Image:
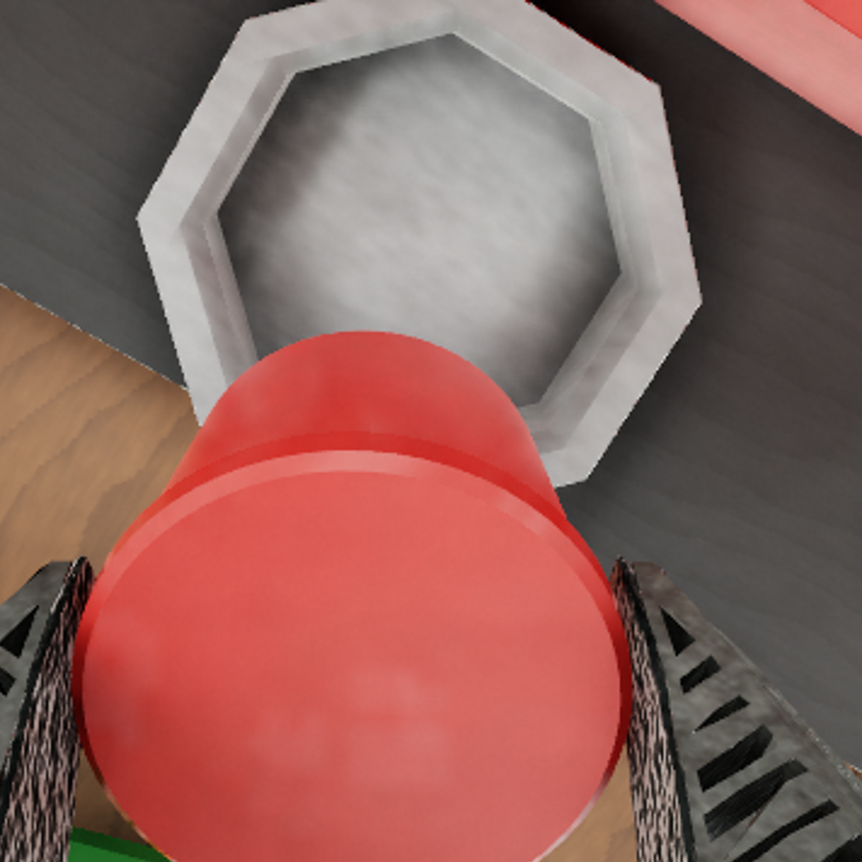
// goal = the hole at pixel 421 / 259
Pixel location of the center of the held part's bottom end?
(366, 494)
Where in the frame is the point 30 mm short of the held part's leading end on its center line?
(354, 679)
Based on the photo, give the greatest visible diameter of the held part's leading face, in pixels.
354 px
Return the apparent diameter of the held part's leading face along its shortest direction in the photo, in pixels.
314 px
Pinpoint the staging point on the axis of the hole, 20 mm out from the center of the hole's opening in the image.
(425, 290)
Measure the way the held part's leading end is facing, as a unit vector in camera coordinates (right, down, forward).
[-0.02, -0.44, 0.90]
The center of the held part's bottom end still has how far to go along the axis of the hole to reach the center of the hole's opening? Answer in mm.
Unclear when looking along the axis: about 10 to 27 mm. A side view would settle it.
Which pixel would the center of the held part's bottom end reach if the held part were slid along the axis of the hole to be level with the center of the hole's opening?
(369, 434)
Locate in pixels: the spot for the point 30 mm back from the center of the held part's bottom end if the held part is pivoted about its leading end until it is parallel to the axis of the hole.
(358, 614)
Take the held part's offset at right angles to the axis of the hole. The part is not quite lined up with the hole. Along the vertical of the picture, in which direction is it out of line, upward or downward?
Downward
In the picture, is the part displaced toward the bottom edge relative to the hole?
Yes
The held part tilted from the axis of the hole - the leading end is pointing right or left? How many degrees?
right, 1°
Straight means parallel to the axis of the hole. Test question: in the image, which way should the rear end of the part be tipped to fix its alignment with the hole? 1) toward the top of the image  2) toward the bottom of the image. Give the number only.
1
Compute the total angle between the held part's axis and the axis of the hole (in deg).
10°
